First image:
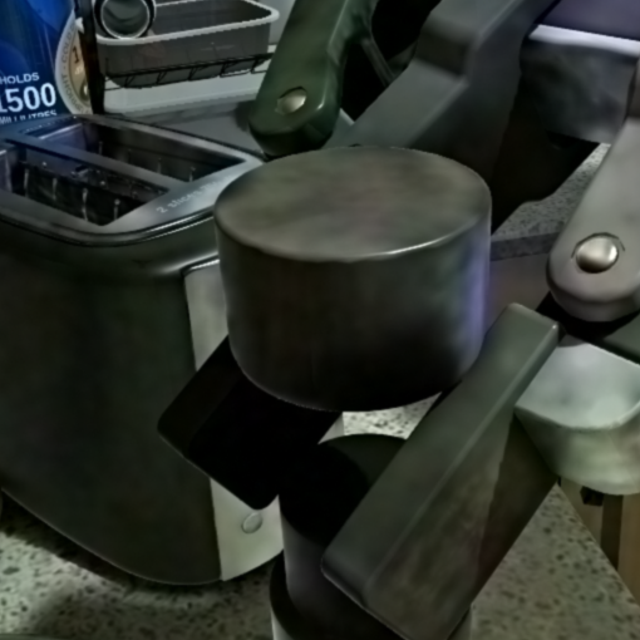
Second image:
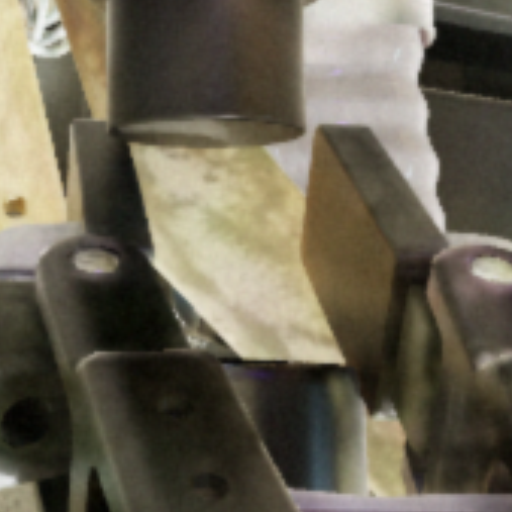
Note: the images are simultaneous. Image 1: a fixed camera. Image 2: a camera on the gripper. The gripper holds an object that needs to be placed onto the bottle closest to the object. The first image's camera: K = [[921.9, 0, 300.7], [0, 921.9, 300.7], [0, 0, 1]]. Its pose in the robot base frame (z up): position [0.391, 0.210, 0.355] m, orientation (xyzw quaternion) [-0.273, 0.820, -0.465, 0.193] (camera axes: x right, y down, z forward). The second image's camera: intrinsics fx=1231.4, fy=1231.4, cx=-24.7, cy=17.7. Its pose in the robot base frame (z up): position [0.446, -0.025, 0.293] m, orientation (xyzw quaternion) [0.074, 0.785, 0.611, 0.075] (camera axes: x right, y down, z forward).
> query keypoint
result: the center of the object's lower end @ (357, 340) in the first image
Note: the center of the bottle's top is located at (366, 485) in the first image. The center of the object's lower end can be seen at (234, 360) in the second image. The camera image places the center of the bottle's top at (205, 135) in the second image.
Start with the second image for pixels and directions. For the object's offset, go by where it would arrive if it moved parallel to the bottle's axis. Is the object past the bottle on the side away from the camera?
Yes
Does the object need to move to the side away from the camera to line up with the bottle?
No
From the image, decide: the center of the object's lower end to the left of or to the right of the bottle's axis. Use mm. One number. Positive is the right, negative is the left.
3.0
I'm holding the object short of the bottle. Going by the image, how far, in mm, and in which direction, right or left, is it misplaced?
3.0 mm, right
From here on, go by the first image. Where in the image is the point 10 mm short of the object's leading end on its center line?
(353, 266)
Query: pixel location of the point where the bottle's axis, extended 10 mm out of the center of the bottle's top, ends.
(364, 428)
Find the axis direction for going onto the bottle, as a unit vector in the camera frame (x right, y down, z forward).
[0.06, 0.87, 0.49]
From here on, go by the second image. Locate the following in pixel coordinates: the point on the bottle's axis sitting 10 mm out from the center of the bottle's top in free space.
(207, 215)
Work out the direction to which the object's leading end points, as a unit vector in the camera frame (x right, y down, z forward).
[0.03, -0.97, 0.24]
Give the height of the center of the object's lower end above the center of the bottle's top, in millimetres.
27.2 mm
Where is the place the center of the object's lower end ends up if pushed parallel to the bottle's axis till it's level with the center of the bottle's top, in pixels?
(229, 140)
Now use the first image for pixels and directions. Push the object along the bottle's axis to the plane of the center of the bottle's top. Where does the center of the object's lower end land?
(364, 513)
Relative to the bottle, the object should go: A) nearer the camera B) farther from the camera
B
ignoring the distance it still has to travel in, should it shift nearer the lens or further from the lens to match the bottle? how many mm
further from the lens, 5.5 mm
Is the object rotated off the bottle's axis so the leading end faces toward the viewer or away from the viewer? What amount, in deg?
0°
